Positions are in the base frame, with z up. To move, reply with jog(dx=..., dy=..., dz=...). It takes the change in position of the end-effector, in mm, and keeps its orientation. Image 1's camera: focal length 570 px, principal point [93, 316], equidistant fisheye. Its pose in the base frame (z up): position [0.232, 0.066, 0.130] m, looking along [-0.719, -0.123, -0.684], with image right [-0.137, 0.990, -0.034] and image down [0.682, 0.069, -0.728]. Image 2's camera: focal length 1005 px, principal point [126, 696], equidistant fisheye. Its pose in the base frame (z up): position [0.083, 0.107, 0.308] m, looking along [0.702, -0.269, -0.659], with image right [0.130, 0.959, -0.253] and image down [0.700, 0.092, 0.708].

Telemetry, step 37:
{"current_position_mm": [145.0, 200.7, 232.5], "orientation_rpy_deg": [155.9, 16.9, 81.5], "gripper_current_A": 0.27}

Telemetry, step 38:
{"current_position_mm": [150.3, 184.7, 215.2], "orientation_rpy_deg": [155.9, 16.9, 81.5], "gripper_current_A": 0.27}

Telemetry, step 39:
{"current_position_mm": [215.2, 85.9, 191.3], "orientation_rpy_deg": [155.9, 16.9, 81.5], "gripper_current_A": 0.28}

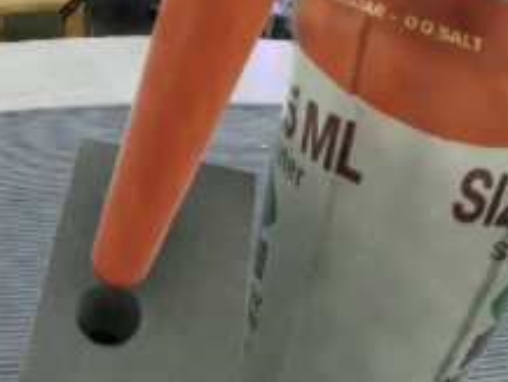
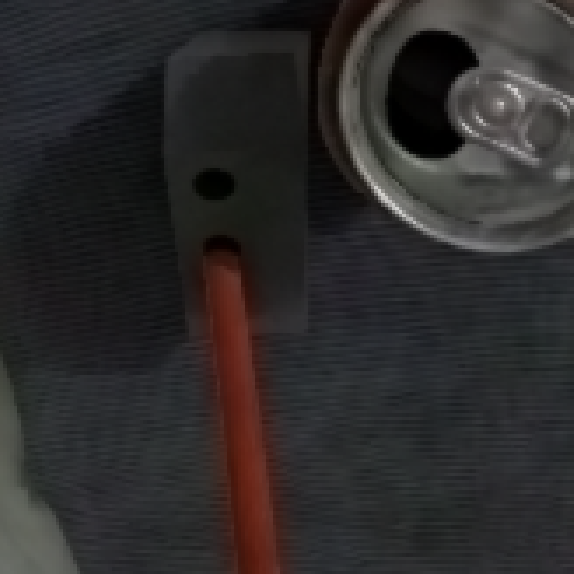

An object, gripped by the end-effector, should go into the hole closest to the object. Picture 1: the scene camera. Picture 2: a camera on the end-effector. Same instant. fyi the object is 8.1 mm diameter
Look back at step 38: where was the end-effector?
[150.3, 184.7, 215.2]
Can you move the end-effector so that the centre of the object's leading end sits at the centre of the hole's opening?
jog(dx=0.9, dy=-1.5, dz=-8.9)
